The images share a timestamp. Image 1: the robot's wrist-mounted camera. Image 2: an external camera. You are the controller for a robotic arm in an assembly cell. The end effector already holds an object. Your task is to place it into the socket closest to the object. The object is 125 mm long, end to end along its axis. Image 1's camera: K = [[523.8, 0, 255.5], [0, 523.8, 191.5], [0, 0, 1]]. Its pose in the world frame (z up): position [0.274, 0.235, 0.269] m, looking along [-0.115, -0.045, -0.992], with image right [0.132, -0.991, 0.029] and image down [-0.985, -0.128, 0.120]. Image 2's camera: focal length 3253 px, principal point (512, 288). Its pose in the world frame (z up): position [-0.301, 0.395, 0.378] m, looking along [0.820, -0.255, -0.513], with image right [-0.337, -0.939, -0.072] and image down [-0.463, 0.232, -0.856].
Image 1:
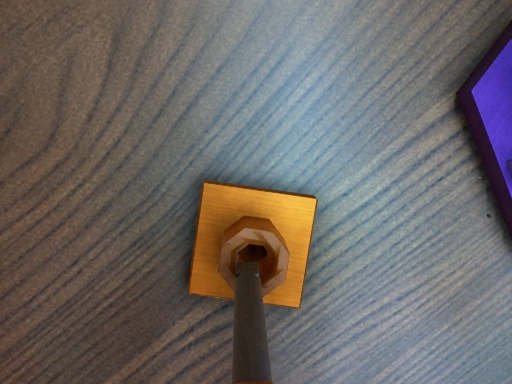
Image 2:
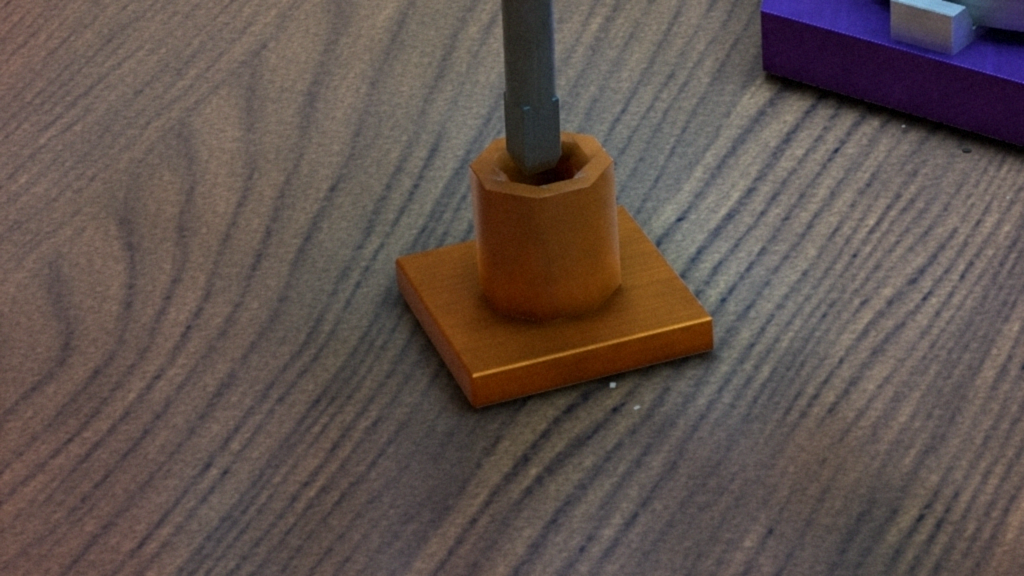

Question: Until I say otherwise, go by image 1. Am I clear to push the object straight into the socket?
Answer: No. Swing the object's back end 4° toward the top of the picture, pivoting on its leading end. Move the object 2.6 mm right and 2.2 mm toward the top of the picture. Then push it straight in.
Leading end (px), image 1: (247, 269)
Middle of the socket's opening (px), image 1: (254, 263)
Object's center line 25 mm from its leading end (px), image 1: (248, 294)
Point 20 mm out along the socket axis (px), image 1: (255, 277)
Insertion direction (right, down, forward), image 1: [-0.03, -0.12, 0.99]
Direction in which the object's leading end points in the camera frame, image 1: [-0.03, -0.19, 0.98]
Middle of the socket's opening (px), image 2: (541, 162)
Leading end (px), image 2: (534, 165)
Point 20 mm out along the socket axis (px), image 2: (534, 70)
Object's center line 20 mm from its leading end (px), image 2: (530, 75)
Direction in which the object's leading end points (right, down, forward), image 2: [0.04, 0.83, 0.56]
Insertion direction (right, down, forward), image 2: [0.07, 0.86, 0.51]
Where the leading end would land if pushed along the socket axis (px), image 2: (534, 170)
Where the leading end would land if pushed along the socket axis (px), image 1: (247, 268)
